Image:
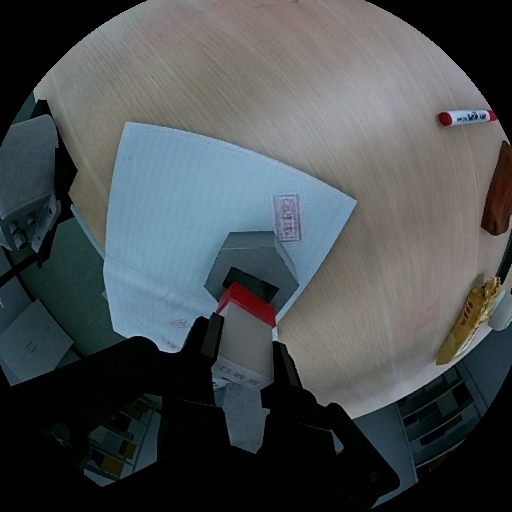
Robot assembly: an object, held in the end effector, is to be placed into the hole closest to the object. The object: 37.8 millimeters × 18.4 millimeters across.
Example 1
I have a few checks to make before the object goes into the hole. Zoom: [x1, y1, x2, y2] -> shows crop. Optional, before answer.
[180, 220, 390, 430]
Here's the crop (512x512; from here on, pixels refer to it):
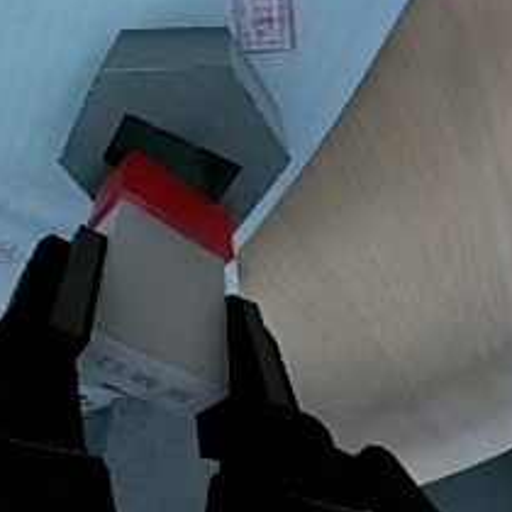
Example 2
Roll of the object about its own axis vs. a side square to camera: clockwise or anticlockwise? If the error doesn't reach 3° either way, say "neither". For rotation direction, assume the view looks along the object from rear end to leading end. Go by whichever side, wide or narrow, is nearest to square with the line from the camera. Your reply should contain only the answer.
clockwise
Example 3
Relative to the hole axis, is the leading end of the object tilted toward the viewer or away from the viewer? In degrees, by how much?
4.9° away
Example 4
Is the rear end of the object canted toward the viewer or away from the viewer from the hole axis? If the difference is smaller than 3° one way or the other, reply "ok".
toward
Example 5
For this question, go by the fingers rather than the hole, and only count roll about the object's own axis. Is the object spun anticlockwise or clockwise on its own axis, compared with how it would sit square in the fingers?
clockwise
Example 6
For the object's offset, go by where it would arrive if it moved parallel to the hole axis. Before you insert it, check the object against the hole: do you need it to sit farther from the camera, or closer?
Closer
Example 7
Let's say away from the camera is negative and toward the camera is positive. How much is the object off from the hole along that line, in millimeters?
-12.3 mm
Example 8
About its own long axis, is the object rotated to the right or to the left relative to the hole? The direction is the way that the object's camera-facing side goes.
right
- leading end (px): (165, 202)
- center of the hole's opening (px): (171, 164)
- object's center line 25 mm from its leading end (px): (159, 255)
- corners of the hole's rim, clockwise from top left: (125, 112), (243, 166), (212, 209), (100, 160)
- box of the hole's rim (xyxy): [100, 112, 243, 209]
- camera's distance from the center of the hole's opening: 14.0 cm
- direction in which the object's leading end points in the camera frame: [0.03, -0.36, 0.93]
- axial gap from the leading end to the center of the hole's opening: 3.2 mm
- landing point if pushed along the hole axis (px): (166, 195)
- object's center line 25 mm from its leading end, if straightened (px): (157, 261)
